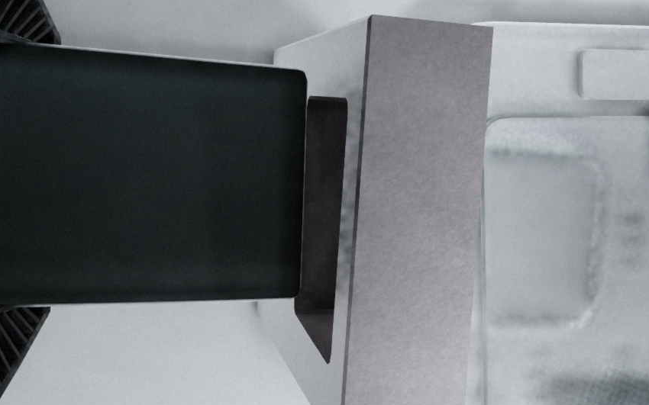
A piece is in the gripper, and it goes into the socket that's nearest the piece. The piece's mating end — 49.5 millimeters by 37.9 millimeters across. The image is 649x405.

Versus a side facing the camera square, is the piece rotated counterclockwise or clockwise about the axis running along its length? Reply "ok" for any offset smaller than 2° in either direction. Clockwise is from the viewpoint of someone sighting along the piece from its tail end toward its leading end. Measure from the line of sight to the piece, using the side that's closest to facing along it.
ok
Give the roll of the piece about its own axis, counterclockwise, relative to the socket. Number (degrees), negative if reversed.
+6
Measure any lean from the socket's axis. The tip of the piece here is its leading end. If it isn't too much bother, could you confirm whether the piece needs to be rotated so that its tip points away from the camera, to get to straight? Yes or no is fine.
No
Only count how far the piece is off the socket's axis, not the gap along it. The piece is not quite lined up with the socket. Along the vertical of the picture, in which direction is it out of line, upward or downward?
Upward
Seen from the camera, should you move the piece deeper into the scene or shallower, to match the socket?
Shallower
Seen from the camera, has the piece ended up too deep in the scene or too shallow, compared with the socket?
Too deep
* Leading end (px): (283, 182)
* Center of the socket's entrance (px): (317, 218)
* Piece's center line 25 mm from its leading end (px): (171, 179)
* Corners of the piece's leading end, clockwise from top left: (264, 86), (312, 66), (306, 297), (258, 281)
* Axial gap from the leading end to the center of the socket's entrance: 0.7 cm
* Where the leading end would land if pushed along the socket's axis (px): (314, 184)
